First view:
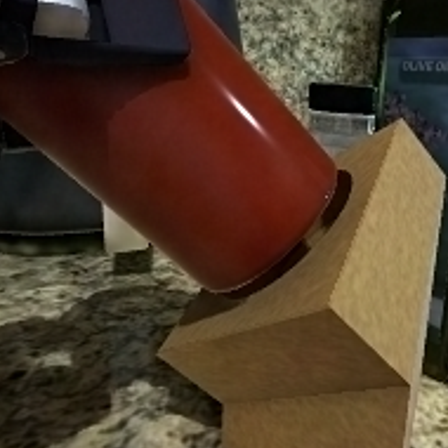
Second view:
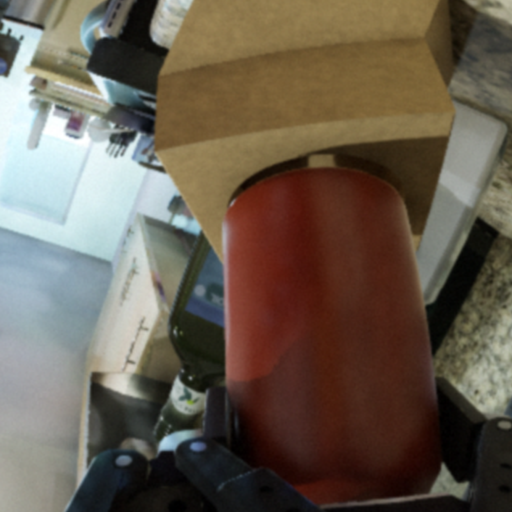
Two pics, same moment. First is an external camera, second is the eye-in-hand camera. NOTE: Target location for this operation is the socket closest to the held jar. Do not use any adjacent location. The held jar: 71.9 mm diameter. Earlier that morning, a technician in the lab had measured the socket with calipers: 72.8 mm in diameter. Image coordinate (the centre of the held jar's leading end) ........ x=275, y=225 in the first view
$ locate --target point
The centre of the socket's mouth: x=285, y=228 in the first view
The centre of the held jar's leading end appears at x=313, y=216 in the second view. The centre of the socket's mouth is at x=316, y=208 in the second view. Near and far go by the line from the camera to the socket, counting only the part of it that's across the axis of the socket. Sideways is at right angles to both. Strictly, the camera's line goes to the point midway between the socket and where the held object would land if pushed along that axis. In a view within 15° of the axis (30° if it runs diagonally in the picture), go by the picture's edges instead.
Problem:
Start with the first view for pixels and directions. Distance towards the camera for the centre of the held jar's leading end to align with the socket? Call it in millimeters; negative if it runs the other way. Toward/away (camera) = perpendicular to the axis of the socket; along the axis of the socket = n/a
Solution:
-4.2
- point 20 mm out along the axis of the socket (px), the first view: x=253, y=195
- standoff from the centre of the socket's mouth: 5.7 mm
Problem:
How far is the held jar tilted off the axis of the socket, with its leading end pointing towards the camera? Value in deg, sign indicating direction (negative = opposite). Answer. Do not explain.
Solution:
-0.9
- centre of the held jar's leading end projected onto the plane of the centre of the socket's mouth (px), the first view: x=284, y=234
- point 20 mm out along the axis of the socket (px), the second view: x=322, y=252
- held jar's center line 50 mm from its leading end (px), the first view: x=185, y=136
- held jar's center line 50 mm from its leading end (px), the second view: x=326, y=338
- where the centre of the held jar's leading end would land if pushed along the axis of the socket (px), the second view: x=312, y=203
